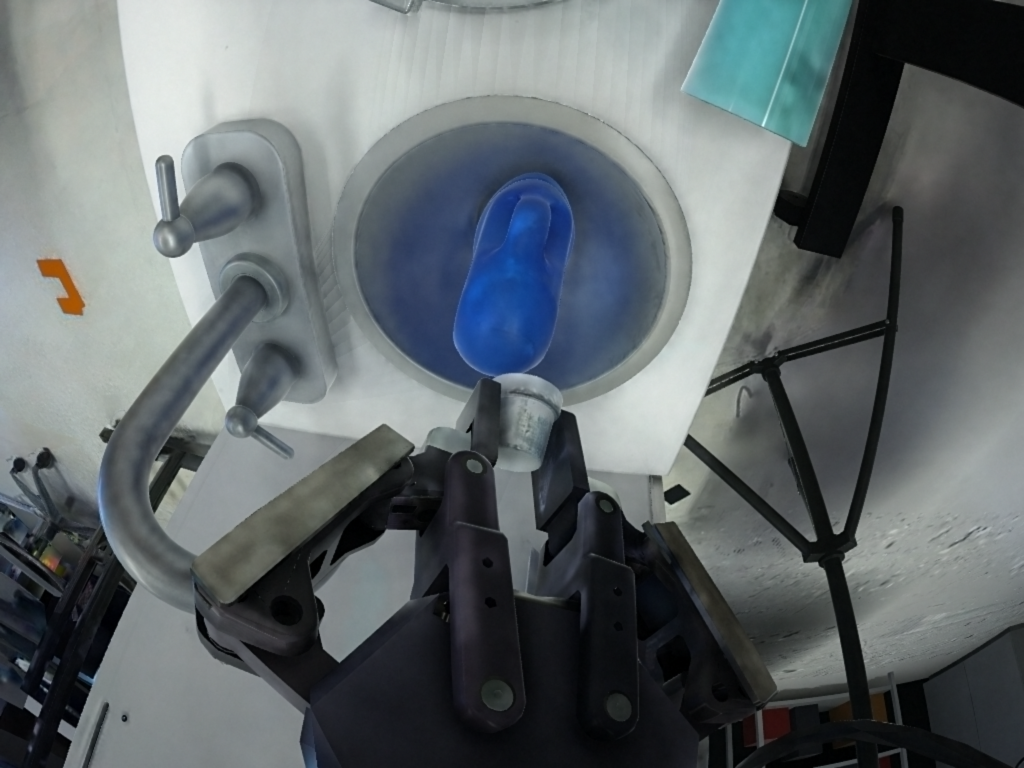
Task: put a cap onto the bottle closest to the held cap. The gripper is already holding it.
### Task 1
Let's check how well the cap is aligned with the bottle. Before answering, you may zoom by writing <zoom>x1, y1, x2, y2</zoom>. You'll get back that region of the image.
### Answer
<zoom>450, 310, 660, 520</zoom>
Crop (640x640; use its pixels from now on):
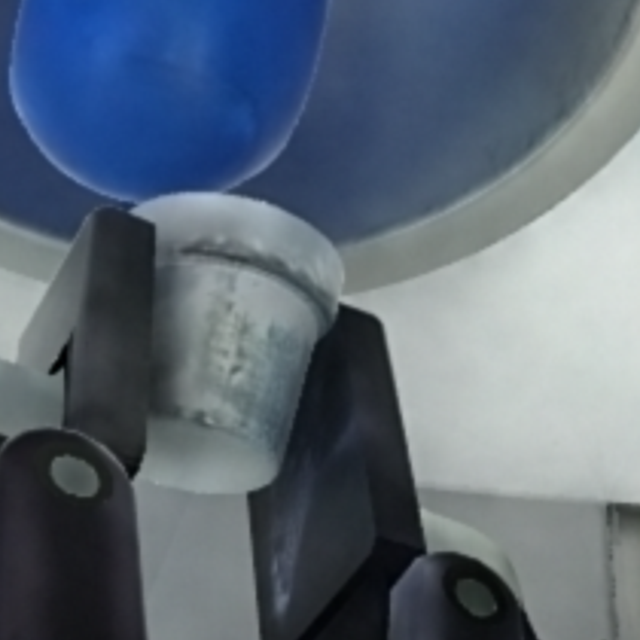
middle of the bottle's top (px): [153, 118]
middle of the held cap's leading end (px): [229, 256]
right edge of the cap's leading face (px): [342, 280]
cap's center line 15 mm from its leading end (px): [204, 377]
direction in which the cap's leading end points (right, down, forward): [0.19, -0.83, 0.53]
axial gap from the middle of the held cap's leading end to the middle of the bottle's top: 0.022 m
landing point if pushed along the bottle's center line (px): [245, 131]
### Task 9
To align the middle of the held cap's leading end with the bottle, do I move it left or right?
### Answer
left
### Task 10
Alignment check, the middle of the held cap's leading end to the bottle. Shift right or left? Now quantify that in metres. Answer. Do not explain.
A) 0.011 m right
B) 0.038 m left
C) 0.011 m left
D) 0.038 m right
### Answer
C
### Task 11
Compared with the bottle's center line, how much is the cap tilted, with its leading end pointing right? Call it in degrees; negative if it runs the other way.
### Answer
+2.9
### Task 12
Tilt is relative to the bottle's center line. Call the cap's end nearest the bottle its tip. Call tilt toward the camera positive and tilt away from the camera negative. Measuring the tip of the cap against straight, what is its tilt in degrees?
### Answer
+15.7°
